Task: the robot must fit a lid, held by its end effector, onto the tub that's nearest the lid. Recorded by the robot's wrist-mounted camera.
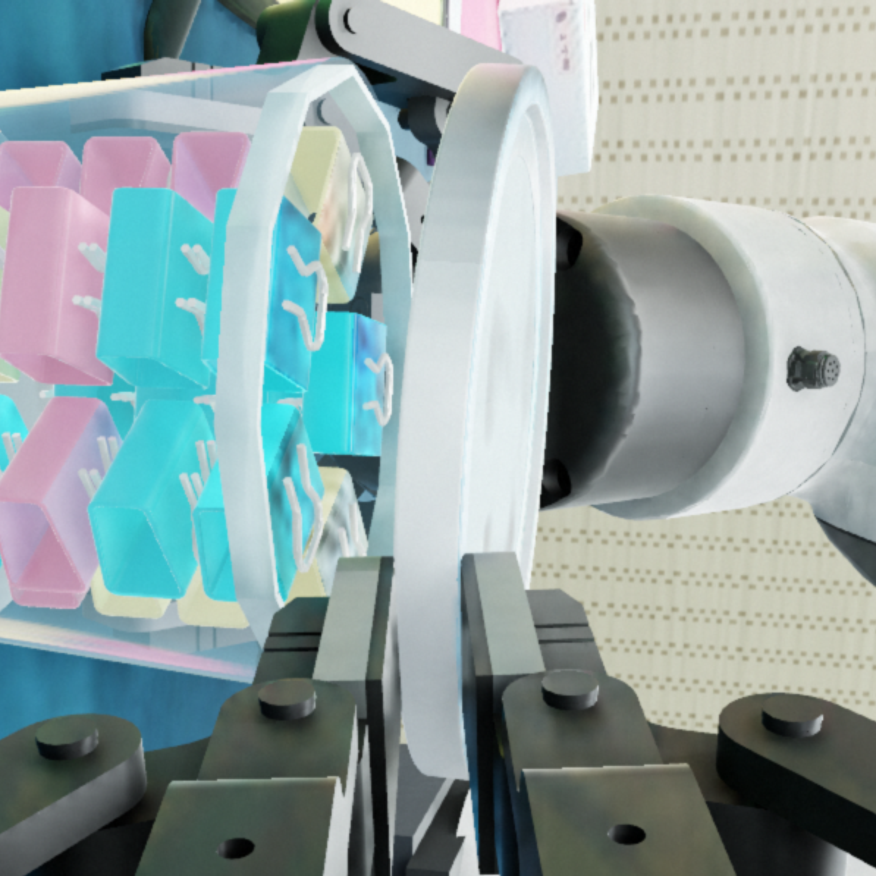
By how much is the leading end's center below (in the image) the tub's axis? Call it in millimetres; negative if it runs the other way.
6
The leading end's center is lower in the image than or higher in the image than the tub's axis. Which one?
Lower
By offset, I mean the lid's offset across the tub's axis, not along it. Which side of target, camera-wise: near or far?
Near.
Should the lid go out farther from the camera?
Yes
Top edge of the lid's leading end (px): (491, 74)
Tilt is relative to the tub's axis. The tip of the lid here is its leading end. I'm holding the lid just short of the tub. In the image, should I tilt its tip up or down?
Down
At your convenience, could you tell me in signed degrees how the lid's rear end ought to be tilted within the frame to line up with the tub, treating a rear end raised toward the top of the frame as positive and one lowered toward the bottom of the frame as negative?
+2.0°
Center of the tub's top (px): (355, 387)
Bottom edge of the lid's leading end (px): (440, 763)
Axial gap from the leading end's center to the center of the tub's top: 19 mm
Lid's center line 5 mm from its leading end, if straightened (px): (497, 431)
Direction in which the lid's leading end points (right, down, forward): [-0.98, -0.09, 0.15]
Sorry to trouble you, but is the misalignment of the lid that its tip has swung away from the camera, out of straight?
No
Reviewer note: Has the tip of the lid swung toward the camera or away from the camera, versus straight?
The tip has swung 1.6° toward the camera.
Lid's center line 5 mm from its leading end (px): (497, 432)
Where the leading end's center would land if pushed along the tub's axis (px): (342, 425)
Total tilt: 2.6 degrees
